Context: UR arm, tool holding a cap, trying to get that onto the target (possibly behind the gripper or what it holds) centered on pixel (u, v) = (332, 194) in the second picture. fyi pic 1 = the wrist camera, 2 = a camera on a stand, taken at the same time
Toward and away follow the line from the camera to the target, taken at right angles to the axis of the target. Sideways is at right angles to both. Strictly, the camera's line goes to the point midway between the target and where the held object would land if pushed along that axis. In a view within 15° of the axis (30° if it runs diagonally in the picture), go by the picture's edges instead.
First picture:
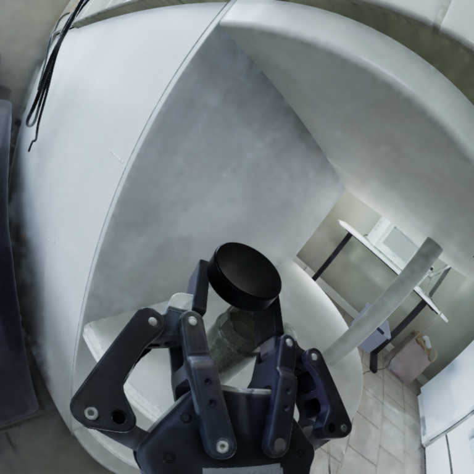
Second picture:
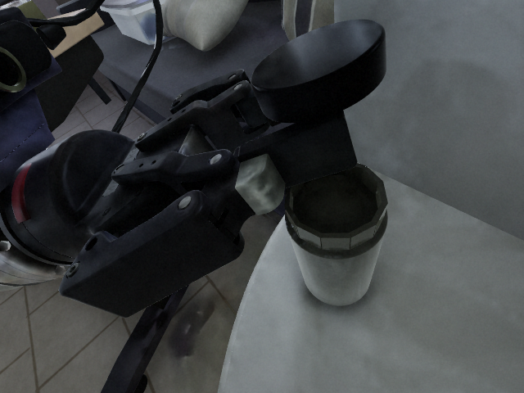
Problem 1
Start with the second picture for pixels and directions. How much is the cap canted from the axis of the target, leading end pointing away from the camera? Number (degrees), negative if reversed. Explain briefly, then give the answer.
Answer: If it were straight, the cap would be seen about 60° from end-on
It's seen about 65° from end-on
Its top leans 65 - 60 = 5° farther from the camera, so its leading end points closer to the camera
Answer: -5
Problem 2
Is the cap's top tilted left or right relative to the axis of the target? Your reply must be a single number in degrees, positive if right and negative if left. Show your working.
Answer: Leading end at [318, 85]
10 mm back along its center line: [311, 58]
If it were straight, that would be at [316, 57]
The difference has a component of 4.6 px left
At about 3.05 px/mm, that's 4.6 / 3.05 = 1.5 mm
Its top leans asin(1.5 / 10) = 9° that way, so its leading end points right
Answer: -9
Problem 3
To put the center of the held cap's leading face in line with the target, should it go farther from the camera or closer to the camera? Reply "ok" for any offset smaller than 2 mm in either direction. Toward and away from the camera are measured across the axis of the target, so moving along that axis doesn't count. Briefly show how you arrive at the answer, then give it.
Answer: The second picture: leading end at [318, 85], target at [332, 194]
The first picture: leading end at [240, 281], target at [250, 323]
Let g be the gap along the axis, d the offset away from the second picture's camera, and s the offset to the right in the second picture
s ≈ -2.9 mm
In the second picture it looks 40.7 mm out along the axis: 0.59 g + 0.8 d + 0.02 s = 40.7
In the first picture it looks 15.0 mm out along the axis: 0.82 g - 0.32 d + 0.47 s = 15.0
Solving: g = 30.9 mm, d = 28.1 mm
Answer: Closer
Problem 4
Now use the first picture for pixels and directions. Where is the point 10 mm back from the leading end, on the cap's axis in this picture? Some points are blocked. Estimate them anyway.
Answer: [248, 270]
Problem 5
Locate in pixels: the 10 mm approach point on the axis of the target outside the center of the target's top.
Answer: [258, 314]
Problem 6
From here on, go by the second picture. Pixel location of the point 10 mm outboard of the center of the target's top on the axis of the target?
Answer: [331, 178]
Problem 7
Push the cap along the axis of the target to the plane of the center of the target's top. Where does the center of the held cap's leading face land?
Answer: [322, 146]
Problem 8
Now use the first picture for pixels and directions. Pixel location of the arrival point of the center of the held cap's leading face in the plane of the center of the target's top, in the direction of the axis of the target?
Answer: [216, 312]
